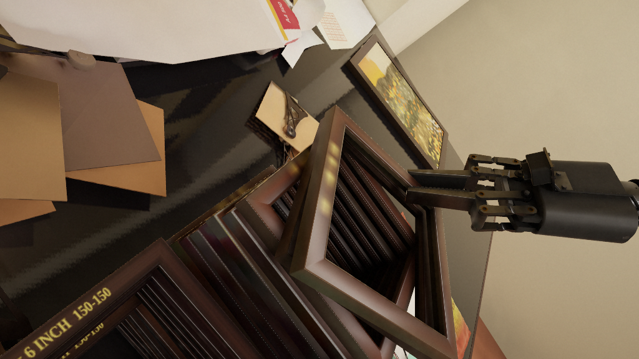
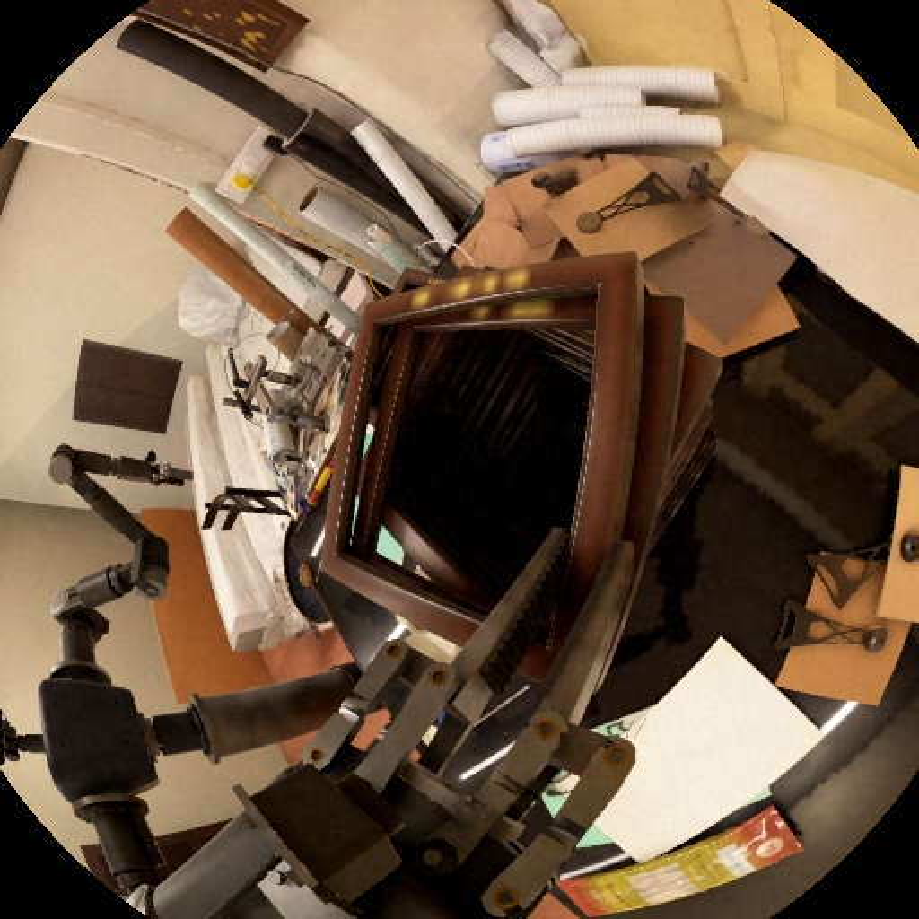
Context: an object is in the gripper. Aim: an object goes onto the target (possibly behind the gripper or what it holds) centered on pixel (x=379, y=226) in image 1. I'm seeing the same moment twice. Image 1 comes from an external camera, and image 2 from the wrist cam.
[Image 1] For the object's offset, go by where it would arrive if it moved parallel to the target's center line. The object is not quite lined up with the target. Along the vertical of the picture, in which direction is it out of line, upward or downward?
Downward
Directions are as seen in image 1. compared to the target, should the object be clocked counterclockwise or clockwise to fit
clockwise
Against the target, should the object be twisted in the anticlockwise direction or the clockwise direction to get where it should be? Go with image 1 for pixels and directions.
clockwise
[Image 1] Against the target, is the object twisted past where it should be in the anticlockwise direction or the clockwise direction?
anticlockwise
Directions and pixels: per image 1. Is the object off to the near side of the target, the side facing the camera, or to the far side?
near
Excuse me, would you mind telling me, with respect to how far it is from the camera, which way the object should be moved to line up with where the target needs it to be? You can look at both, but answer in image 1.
Farther from the camera
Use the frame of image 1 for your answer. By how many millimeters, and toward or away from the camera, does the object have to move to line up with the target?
9.9 mm away from the camera.
